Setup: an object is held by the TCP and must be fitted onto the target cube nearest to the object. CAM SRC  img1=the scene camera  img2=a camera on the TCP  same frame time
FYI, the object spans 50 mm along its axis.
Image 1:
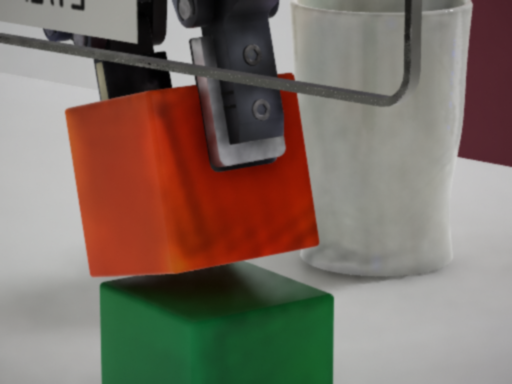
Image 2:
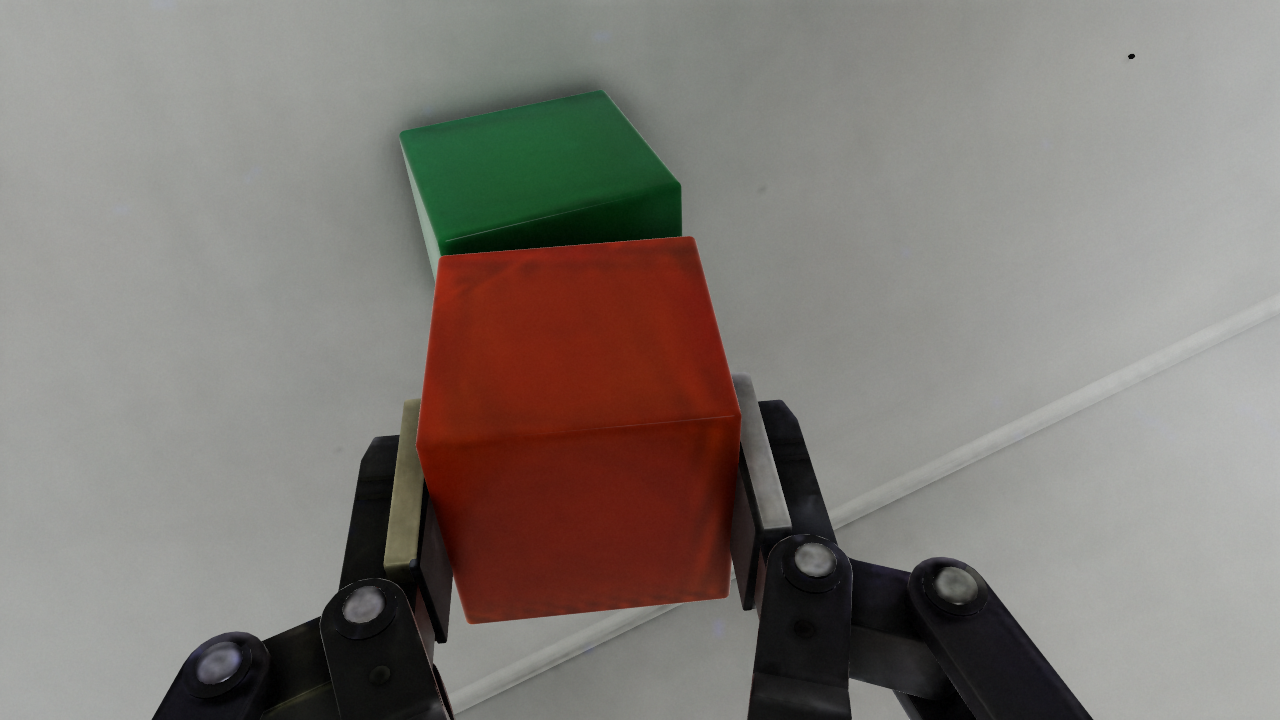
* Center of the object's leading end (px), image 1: (203, 262)
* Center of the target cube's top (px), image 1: (215, 287)
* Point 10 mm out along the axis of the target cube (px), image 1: (215, 254)
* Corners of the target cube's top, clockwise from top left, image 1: (96, 281), (235, 255), (337, 293), (193, 324)
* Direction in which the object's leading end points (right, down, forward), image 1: [0.15, 0.99, 0.03]
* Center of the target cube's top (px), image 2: (576, 309)
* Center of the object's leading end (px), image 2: (577, 340)
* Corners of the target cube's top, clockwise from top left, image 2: (436, 241), (684, 182), (687, 362), (480, 423)
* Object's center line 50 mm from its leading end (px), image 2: (590, 532)
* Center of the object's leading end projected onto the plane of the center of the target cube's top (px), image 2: (566, 320)
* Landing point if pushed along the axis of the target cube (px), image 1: (204, 286)

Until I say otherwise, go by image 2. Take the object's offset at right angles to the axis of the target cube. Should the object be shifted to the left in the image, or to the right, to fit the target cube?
It should be shifted to the right.

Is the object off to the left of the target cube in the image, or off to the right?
It's off to the left.

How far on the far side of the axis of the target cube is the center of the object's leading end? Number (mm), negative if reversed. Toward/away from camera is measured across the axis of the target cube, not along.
+2

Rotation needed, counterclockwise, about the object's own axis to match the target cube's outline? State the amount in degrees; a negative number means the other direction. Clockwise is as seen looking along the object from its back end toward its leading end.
+1
